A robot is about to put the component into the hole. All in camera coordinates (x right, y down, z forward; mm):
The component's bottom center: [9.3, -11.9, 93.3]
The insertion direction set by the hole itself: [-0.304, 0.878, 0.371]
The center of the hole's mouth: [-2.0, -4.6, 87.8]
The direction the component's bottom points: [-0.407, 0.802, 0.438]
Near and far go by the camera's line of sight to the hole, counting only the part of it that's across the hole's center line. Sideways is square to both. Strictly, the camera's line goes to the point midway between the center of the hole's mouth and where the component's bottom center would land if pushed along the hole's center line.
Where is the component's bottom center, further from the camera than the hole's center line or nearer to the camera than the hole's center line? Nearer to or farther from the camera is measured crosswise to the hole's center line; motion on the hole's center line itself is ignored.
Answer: further
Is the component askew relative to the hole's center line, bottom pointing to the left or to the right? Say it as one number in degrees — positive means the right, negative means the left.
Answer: -7
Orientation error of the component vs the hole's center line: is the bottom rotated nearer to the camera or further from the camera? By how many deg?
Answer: further, 4°
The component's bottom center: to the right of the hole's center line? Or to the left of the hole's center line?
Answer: right
